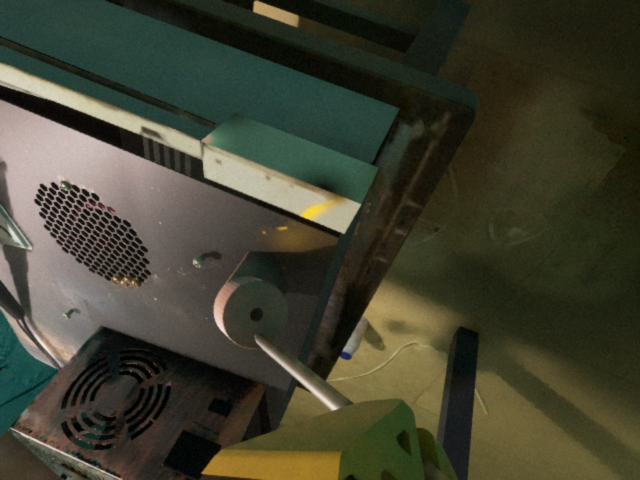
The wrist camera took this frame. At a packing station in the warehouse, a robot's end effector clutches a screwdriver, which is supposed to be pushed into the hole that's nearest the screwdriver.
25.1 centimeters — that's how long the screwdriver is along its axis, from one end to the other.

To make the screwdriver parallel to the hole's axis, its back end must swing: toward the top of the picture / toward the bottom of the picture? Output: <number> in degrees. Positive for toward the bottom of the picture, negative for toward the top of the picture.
-1
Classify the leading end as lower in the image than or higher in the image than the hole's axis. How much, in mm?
8.4 mm lower
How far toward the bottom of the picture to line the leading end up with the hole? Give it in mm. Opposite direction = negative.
-8.4
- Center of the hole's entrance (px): (256, 314)
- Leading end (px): (256, 335)
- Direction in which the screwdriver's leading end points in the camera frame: [-0.44, -0.05, 0.89]
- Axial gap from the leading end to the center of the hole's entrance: 2.0 mm
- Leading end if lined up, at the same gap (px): (258, 315)
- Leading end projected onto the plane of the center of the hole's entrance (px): (254, 334)
